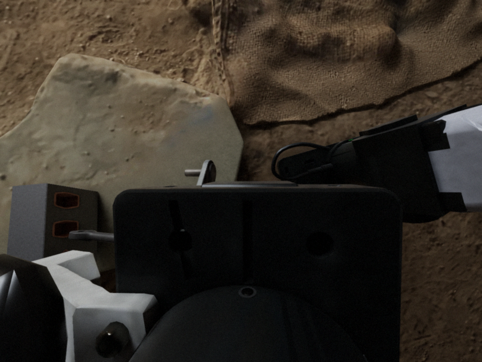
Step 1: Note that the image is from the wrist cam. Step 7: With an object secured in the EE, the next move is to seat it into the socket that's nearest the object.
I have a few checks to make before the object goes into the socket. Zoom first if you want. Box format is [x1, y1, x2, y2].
[20, 170, 150, 300]
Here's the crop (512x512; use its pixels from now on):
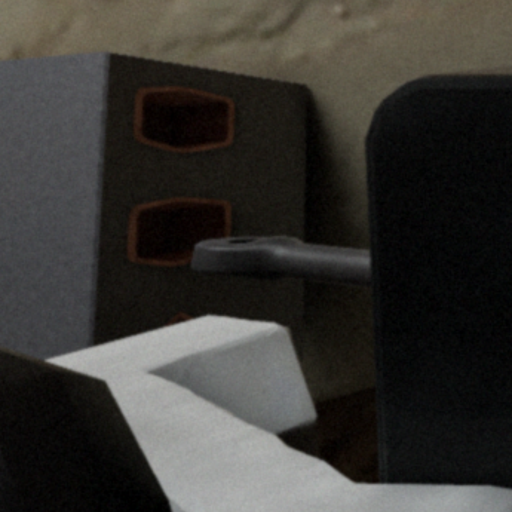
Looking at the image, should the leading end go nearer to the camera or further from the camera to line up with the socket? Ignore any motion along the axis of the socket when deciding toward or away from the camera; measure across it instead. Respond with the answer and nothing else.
further
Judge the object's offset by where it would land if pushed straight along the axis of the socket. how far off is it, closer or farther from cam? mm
closer, 5.3 mm
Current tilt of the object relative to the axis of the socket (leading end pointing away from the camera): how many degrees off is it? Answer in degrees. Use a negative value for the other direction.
13
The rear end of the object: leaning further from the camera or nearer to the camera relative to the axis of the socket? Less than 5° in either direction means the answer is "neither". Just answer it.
nearer
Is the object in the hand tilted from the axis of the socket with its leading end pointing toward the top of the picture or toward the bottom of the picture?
up
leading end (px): (213, 252)
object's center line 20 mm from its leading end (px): (291, 257)
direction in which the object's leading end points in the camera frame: [-0.99, -0.01, 0.17]
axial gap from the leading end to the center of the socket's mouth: 10.6 mm
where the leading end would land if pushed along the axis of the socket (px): (162, 257)
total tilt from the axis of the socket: 15°
